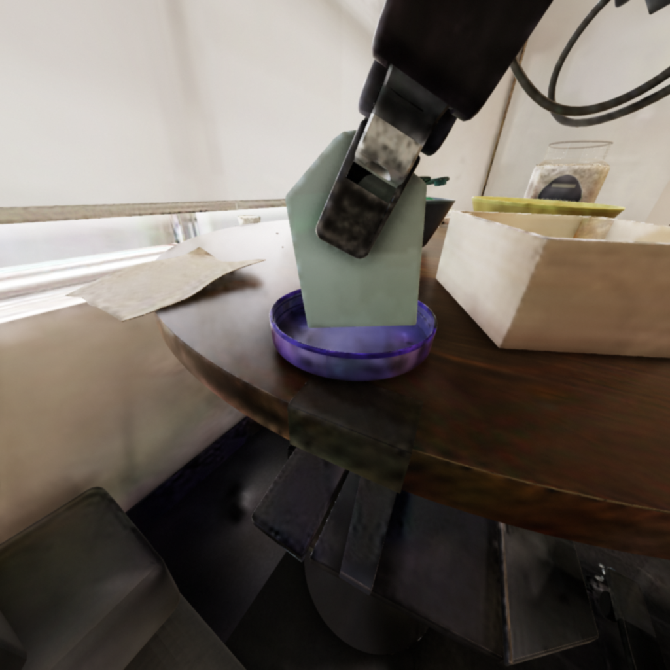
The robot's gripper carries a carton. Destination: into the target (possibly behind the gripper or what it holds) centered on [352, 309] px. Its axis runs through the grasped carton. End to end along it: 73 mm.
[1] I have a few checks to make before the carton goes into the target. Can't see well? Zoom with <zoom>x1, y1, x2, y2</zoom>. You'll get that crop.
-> <zoom>130, 130, 520, 520</zoom>
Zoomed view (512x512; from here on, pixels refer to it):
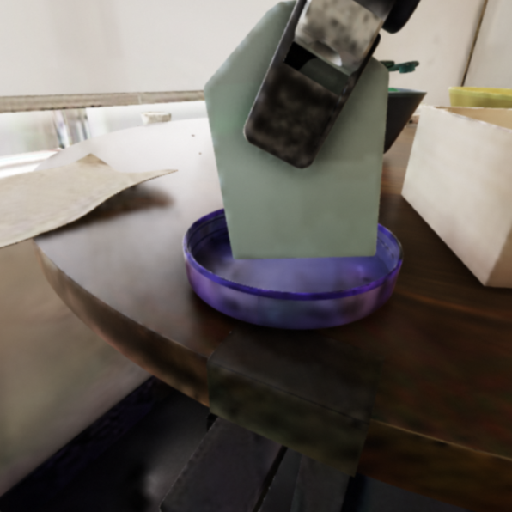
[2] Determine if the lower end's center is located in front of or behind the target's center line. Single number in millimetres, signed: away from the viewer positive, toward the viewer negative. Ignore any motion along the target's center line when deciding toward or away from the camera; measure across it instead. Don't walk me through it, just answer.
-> -9
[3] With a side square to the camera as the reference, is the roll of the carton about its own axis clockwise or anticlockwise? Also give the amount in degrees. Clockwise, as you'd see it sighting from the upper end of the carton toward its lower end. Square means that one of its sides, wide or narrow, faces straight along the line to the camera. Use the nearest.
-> 4 degrees clockwise
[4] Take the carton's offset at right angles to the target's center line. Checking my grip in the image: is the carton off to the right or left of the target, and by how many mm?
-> Right, 6 mm
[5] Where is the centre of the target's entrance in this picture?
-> [292, 236]
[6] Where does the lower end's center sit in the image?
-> [306, 229]
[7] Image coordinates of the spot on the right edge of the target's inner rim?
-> [398, 244]
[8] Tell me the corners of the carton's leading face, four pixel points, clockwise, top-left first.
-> [257, 209], [363, 205], [376, 259], [232, 260]
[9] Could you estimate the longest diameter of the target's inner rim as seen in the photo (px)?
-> 212
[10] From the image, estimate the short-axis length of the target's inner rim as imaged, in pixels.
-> 91
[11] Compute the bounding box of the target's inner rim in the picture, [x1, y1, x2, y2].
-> [186, 202, 399, 293]
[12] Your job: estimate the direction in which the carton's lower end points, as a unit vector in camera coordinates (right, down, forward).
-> [0.09, 0.86, 0.50]
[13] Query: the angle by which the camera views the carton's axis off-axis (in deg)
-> 66
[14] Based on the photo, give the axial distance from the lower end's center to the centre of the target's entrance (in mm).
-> 7
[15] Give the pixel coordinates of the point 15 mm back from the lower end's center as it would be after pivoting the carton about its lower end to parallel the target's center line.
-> [309, 194]
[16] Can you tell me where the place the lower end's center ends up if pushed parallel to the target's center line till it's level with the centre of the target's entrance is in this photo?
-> [304, 245]
